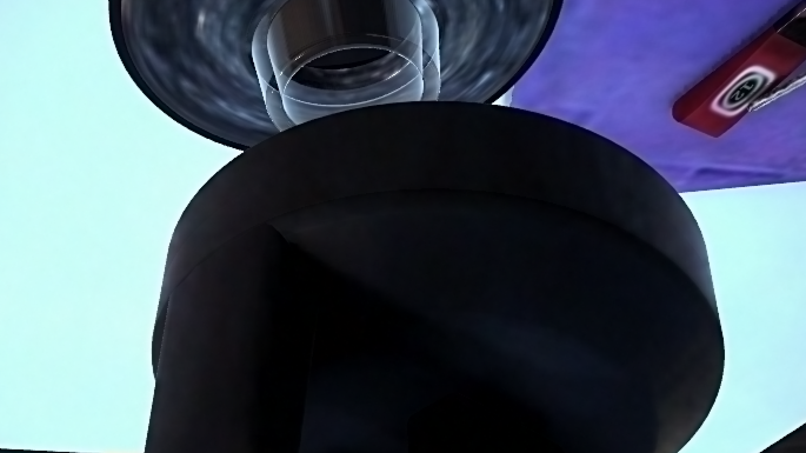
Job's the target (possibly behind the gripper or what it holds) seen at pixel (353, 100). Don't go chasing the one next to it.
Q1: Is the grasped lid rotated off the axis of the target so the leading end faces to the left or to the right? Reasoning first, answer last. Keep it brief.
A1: Leading end at [433, 298]
10 mm back along its center line: [433, 356]
If it were straight, that would be at [444, 361]
The difference has a component of 10.5 px to the left
At about 7.34 px/mm, that's 10.5 / 7.34 = 1.4 mm
Its back end leans asin(1.4 / 10) = 8° that way, so its leading end points to the right
=> right
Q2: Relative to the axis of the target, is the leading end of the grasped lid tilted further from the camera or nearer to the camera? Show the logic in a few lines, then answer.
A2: Leading end at [433, 298]
10 mm back along its center line: [433, 356]
If it were straight, that would be at [444, 361]
The difference has a component of 5.0 px nearer to the camera
At about 3.36 px/mm, that's 5.0 / 3.36 = 1.5 mm
Its back end leans asin(1.5 / 10) = 9° that way, so its leading end points further from the camera
=> further
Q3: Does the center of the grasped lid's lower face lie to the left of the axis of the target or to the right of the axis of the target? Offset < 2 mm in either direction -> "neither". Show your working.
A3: Leading end at [433, 298], target at [353, 100]
Gap along the axis ≈ 38.0 mm
Pushed straight on, it lands at [396, 96]
Its miss has a component of 42.9 px to the right
Scale that way ≈ 6.26 px/mm
Offset = 42.9 / 6.26 = 6.9 mm
=> right
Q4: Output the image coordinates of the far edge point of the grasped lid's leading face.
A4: [448, 439]
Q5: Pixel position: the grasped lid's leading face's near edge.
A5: [412, 98]
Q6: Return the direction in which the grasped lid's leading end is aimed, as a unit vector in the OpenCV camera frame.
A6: [0.04, -0.75, 0.66]
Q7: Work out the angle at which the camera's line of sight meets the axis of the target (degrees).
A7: 50°
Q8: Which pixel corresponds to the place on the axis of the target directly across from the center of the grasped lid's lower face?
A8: [385, 303]
